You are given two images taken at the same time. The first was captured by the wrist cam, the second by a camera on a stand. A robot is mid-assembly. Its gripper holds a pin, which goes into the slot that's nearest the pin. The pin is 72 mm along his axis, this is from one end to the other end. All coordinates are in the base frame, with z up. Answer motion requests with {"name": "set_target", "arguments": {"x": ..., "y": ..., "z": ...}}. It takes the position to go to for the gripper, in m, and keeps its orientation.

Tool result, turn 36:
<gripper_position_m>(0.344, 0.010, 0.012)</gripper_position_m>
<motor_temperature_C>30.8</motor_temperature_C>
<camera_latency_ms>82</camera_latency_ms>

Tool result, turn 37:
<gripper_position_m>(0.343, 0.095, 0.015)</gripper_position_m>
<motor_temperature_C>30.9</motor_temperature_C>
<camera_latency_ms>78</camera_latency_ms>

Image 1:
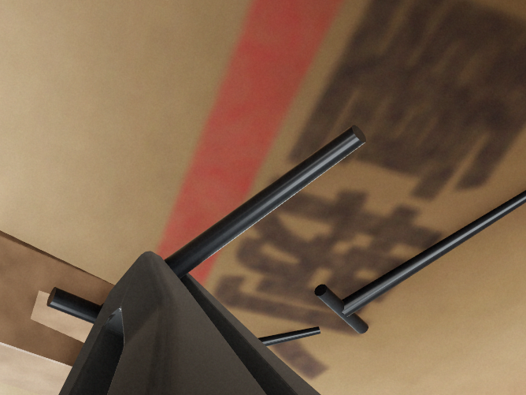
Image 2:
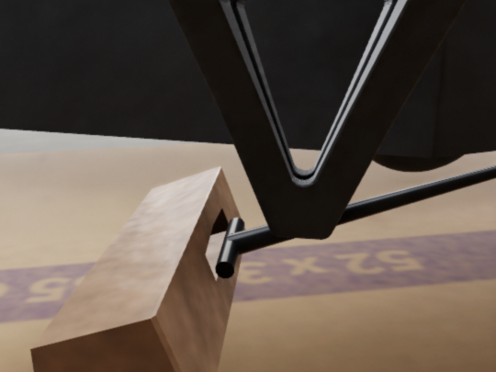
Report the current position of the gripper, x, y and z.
(0.343, 0.095, 0.015)
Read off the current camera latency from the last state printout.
78 ms
